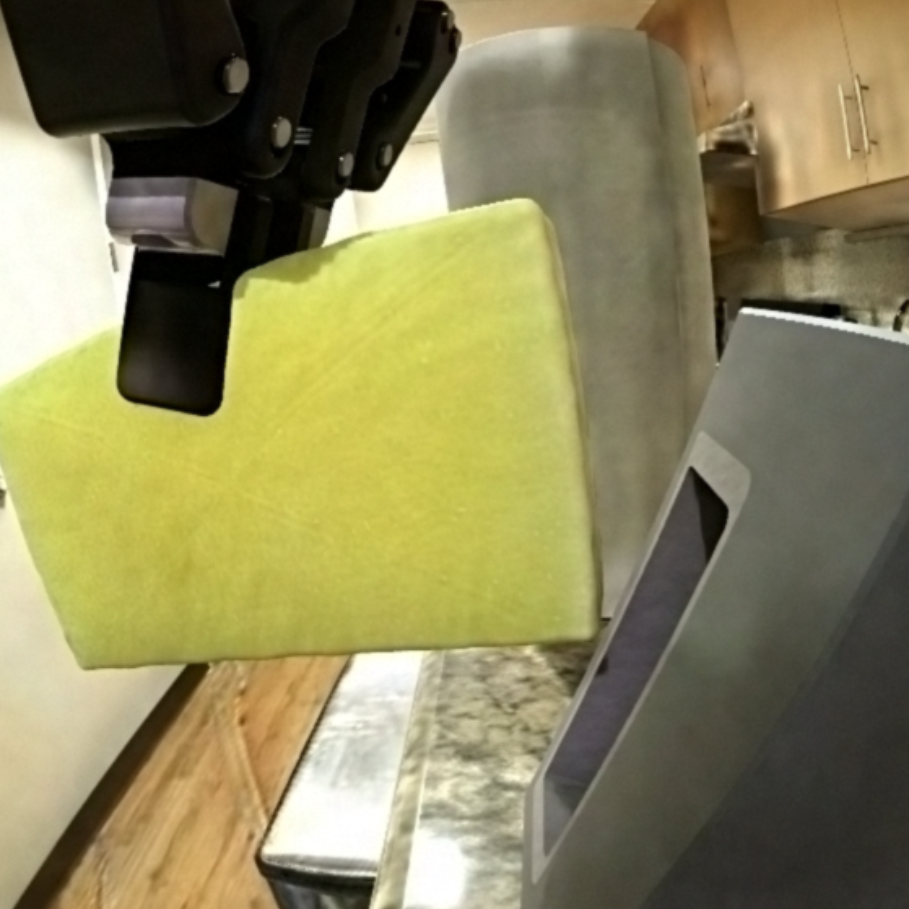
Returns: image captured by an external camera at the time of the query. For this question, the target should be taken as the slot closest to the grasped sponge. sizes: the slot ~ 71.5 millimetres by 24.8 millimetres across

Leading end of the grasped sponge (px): [585, 419]
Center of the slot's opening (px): [619, 675]
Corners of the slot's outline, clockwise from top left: [690, 464], [733, 512], [543, 863], [543, 775]
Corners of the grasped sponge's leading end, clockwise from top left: [543, 196], [554, 217], [606, 587], [605, 642]
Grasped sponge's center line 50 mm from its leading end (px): [297, 461]
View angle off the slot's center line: 72 degrees

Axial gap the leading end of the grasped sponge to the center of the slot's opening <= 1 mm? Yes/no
No
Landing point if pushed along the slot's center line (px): [697, 462]
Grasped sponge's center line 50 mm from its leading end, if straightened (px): [279, 335]
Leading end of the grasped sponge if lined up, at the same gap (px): [511, 641]

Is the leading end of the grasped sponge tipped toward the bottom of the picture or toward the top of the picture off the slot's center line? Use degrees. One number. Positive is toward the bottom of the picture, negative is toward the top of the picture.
-23

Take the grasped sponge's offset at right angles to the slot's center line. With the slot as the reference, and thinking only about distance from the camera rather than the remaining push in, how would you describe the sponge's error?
Closer to the camera than the target

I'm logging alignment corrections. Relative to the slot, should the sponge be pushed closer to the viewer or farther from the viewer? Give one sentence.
It should be pushed farther from the viewer.

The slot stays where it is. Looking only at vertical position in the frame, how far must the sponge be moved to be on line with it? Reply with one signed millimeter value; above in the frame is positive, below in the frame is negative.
-38.0 mm

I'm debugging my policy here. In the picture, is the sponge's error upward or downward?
Upward

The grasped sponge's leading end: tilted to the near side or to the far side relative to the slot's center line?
Near side

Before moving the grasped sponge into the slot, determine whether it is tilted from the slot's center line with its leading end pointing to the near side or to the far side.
Near side
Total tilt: 28 degrees
